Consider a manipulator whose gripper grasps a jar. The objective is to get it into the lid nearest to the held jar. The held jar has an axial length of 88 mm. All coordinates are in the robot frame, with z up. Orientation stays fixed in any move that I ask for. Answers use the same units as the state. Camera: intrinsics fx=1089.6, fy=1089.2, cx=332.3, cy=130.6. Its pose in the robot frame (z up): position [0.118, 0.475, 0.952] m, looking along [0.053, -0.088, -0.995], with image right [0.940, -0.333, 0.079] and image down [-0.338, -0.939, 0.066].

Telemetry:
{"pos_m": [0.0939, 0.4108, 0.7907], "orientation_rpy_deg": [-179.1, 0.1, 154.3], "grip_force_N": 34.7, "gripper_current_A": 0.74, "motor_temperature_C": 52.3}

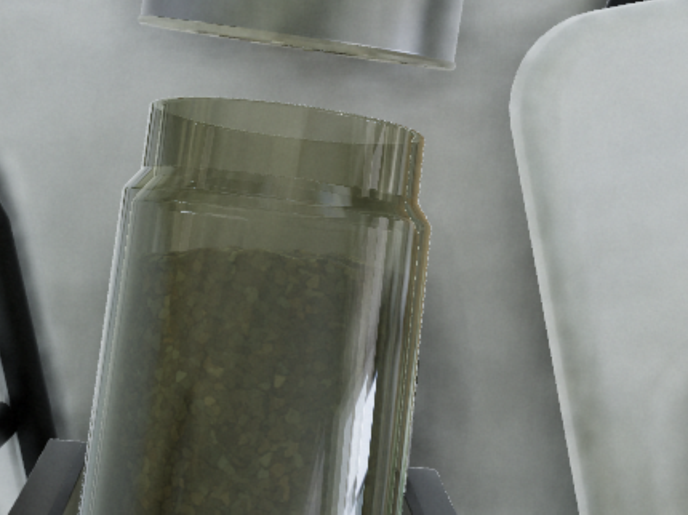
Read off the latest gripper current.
0.74 A
